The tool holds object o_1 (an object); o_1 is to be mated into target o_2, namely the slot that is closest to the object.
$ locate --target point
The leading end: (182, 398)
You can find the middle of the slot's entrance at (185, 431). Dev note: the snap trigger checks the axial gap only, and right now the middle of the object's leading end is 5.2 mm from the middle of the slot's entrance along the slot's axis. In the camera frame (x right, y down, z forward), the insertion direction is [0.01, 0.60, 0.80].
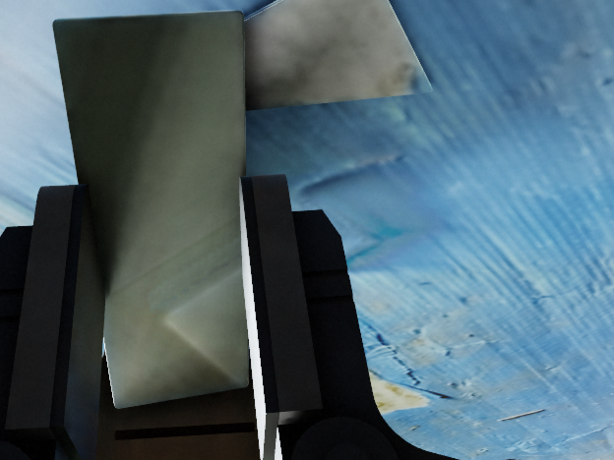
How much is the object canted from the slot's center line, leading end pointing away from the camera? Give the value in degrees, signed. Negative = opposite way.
-23
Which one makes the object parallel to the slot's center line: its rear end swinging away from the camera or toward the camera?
Toward
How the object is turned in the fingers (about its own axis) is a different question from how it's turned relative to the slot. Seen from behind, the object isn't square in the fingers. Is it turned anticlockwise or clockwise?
anticlockwise
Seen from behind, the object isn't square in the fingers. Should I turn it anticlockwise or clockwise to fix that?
clockwise
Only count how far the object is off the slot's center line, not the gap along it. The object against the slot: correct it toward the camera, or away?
toward the camera
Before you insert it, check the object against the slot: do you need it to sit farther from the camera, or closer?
Closer
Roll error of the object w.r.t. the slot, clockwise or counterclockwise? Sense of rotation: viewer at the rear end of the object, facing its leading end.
Counterclockwise
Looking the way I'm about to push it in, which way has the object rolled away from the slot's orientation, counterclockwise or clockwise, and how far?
Counterclockwise, 7°.
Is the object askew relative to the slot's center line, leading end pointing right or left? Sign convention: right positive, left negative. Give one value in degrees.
-6
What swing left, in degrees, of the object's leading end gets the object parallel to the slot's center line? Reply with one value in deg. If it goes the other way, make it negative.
-6
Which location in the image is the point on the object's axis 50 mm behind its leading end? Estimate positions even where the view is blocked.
(161, 150)
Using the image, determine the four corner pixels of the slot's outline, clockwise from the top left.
(114, 430), (254, 421), (255, 431), (114, 440)
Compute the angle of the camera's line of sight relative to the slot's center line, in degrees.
19 deg
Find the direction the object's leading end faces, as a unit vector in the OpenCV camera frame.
[0.02, 0.87, 0.49]
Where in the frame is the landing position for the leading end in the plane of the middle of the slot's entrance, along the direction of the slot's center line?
(184, 408)
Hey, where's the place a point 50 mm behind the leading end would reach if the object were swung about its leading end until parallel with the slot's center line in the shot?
(150, 253)
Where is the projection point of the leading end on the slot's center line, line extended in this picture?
(182, 421)
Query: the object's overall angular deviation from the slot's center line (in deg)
24 deg
